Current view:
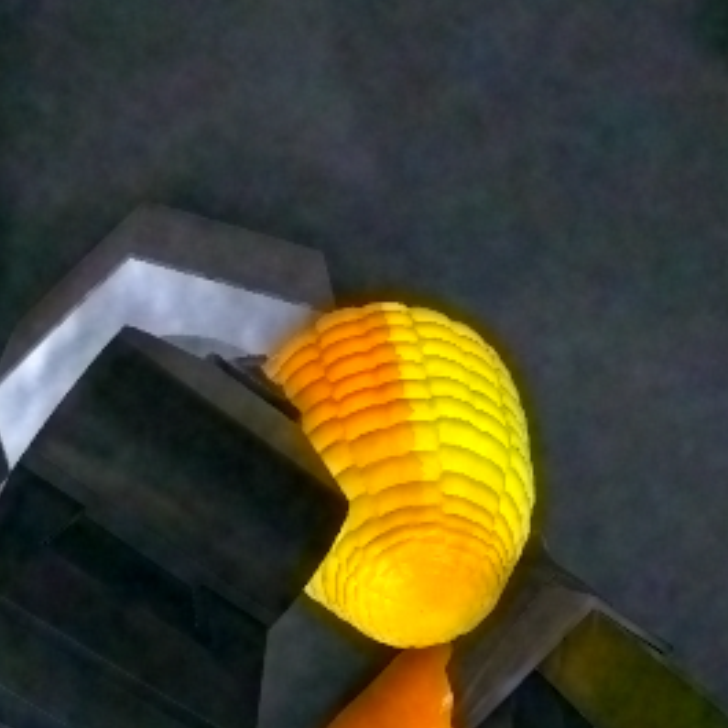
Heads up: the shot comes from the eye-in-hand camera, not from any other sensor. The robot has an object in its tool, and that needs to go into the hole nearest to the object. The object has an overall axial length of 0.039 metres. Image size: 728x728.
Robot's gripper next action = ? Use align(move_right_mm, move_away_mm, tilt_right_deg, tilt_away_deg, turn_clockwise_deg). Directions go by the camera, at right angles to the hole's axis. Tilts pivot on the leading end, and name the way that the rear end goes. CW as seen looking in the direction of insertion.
align(-29.2, 12.7, -1, -11, 0)
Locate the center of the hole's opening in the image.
[182, 448]
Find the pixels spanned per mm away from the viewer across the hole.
5.8
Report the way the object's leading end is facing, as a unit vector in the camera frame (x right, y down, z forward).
[-0.18, -0.63, 0.75]
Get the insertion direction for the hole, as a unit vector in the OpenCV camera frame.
[-0.16, -0.48, 0.86]
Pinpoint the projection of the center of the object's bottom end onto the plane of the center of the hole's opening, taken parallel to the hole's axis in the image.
[364, 356]
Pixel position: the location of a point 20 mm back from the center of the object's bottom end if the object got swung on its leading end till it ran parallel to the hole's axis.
[398, 477]
